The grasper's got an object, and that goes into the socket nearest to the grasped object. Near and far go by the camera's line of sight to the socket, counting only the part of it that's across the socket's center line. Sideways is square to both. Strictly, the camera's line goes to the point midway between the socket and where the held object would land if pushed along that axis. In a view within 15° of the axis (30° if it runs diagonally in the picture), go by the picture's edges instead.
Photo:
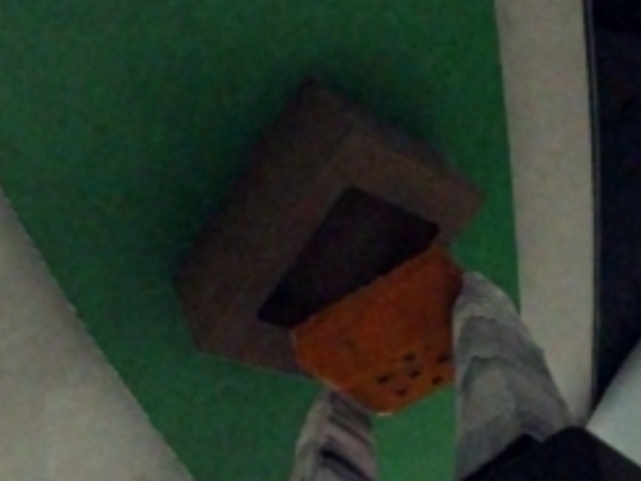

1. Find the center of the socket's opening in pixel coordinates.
[350, 272]
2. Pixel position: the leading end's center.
[395, 315]
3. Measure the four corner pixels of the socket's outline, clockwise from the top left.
[347, 182], [443, 227], [352, 346], [252, 318]
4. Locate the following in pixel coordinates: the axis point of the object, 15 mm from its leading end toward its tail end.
[410, 361]
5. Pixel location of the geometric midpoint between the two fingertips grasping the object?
[412, 342]
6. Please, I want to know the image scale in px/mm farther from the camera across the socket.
2.6
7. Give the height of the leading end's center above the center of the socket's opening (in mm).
15 mm
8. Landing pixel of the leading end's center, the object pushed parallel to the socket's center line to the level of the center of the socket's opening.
[369, 279]
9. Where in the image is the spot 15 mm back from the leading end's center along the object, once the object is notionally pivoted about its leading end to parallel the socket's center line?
[423, 352]
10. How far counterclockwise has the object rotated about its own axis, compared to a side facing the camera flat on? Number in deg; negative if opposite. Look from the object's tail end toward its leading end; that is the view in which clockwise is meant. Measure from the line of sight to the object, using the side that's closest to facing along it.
19
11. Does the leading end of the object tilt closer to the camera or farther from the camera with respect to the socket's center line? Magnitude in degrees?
closer, 2°
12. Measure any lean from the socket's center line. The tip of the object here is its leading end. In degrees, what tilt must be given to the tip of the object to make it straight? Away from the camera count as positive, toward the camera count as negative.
+2°
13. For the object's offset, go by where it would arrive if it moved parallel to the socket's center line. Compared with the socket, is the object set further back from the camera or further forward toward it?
Further back
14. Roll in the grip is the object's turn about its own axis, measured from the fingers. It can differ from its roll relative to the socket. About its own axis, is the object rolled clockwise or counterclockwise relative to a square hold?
clockwise
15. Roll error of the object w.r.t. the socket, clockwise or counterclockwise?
clockwise
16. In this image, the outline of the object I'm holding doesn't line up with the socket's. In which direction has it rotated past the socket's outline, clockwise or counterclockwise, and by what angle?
Clockwise, 17°.
